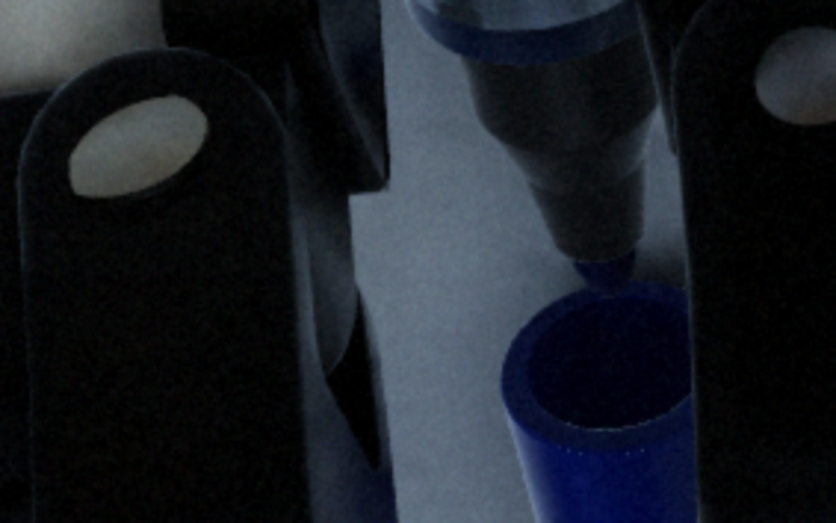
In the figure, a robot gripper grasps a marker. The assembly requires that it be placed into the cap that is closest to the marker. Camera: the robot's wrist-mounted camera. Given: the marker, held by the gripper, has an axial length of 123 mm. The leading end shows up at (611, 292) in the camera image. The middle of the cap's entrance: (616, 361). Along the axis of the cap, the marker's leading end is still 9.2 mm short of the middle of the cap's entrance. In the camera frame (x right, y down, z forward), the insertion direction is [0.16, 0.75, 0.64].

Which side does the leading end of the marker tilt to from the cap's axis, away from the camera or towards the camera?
away

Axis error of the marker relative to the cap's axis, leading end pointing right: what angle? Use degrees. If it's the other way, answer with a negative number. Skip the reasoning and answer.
0

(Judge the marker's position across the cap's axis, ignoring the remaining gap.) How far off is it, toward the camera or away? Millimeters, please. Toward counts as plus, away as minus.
+2 mm
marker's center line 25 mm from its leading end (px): (559, 37)
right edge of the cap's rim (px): (706, 342)
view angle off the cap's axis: 45 deg
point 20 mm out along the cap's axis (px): (573, 160)
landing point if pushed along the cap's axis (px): (630, 381)
